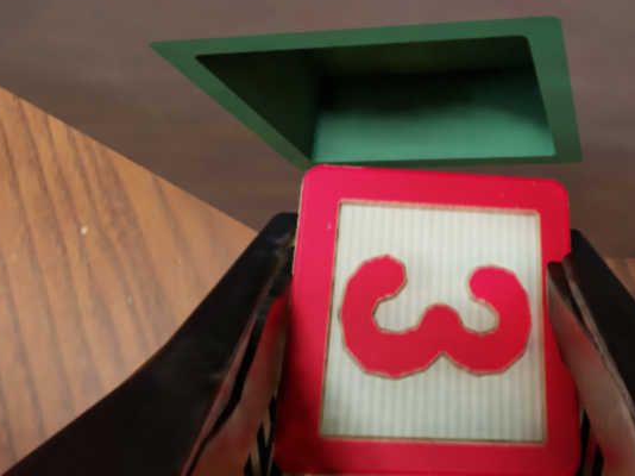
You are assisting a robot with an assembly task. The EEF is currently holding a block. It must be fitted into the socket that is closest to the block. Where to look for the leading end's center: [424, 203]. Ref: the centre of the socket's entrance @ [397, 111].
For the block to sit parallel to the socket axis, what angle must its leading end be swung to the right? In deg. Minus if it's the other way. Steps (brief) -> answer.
Leading end at [424, 203]
20 mm back along its center line: [418, 374]
If it were straight, that would be at [415, 374]
The difference has a component of 2.4 px to the right
At about 8.58 px/mm, that's 2.4 / 8.58 = 0.3 mm
Its rear end leans asin(0.3 / 20) = 1° that way, so its leading end points to the left
Answer: 1
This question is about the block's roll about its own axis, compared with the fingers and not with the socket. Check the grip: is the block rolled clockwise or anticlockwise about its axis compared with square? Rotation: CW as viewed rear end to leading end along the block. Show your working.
Across its leading end, its midline runs from [309, 197] to [536, 210]
Square in the fingers, that would run from [310, 200] to [538, 207]
So it's rolled about 6° clockwise
Answer: clockwise
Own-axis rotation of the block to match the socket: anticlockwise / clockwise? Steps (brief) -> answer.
Across its leading end, its midline runs from [309, 197] to [536, 210]
Matched to the socket, that would run from [316, 206] to [538, 200]
So it's rolled about 19° clockwise
Answer: anticlockwise
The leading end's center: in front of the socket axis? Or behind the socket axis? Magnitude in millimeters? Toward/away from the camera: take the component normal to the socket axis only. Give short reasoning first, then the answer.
Leading end at [424, 203], socket at [397, 111]
Gap along the axis ≈ 8.0 mm
Pushed straight in, it lands at [427, 144]
Its miss has a component of 30.5 px away from the viewer
Scale that way ≈ 2.73 px/mm
Offset = 30.5 / 2.73 = 11.2 mm
Answer: behind, 11.2 mm
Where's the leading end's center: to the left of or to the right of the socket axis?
right
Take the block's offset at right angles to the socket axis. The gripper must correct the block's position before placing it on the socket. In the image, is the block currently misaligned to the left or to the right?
To the right
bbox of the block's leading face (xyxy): [305, 161, 567, 235]
